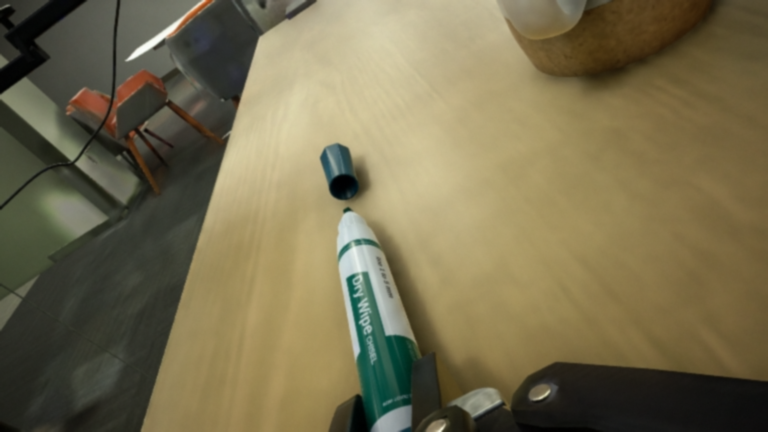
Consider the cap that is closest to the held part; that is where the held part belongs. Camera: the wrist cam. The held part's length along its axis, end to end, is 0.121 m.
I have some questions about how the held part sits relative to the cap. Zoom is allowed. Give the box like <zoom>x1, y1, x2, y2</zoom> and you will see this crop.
<zoom>300, 140, 410, 250</zoom>
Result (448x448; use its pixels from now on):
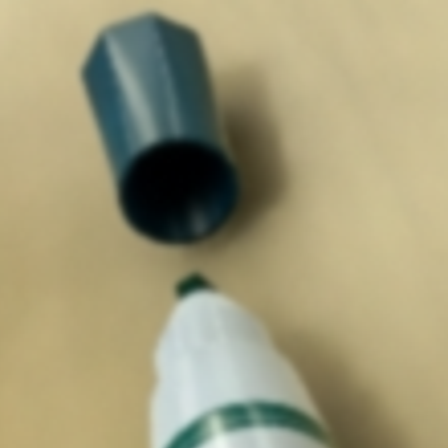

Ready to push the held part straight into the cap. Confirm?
Yes. It's lined up and straight, so push it straight in.
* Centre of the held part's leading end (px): (198, 287)
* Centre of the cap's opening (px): (178, 191)
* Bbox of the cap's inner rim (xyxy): [124, 142, 233, 240]
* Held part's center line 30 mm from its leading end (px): (240, 440)
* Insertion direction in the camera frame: [-0.20, -0.51, 0.84]
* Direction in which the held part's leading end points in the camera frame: [-0.20, -0.50, 0.84]
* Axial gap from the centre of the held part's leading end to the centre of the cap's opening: 19.3 mm
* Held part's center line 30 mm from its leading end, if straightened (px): (240, 442)
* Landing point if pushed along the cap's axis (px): (177, 206)
